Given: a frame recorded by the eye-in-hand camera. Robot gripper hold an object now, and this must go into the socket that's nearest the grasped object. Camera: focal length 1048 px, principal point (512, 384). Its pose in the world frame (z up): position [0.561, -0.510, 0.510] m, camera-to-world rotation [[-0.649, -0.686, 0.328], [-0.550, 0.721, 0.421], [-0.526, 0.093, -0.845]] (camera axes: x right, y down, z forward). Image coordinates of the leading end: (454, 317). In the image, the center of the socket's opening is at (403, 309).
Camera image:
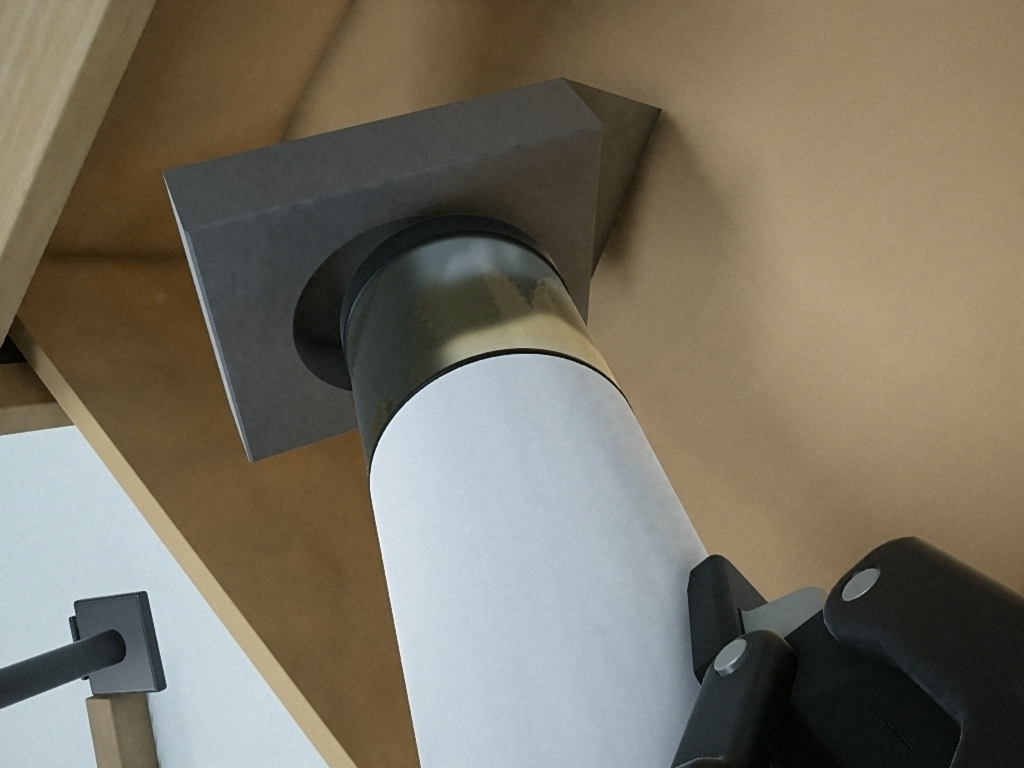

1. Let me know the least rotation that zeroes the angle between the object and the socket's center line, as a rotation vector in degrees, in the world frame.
[-2, -17, -4]
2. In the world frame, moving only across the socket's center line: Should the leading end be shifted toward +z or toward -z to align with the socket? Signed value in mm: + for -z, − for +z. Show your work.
Move to the right ≈ -11.0 mm, along [-0.22, -0.82, -0.53]
Move further from the camera ≈ -1.0 mm, along [-0.31, 0.58, -0.76]
z: -11.0 × -0.53 + -1.0 × -0.76 = 6.6 mm
So: -6.6
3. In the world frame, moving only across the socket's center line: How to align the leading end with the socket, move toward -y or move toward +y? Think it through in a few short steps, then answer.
Move to the right ≈ -11.0 mm, along [-0.22, -0.82, -0.53]
Move further from the camera ≈ -1.0 mm, along [-0.31, 0.58, -0.76]
y: -11.0 × -0.82 + -1.0 × 0.58 = 8.4 mm
So: +y
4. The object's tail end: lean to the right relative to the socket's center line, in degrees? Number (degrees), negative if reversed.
-6
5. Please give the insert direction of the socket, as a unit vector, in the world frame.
[0.93, 0.00, -0.38]
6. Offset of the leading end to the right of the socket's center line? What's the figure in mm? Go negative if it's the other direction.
11.0
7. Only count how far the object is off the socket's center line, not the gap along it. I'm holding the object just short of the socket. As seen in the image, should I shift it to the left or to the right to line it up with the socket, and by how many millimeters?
To the left, 11.0 mm
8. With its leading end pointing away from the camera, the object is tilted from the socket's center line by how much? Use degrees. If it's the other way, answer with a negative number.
17
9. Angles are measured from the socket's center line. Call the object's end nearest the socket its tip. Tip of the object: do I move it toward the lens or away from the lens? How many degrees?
Toward the lens, 17°
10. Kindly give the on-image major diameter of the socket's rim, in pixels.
226
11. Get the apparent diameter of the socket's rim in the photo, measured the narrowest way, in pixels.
160
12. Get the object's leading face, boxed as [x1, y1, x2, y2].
[339, 212, 563, 411]
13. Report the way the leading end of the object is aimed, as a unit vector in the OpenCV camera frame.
[-0.21, -0.53, 0.82]
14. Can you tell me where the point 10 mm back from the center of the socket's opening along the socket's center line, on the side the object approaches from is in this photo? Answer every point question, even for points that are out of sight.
(416, 333)
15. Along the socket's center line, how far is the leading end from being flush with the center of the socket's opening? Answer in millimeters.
10.9 mm
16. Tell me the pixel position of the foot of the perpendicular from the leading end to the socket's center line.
(417, 335)
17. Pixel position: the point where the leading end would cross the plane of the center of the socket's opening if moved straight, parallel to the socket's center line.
(439, 292)
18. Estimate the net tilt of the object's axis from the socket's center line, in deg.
18
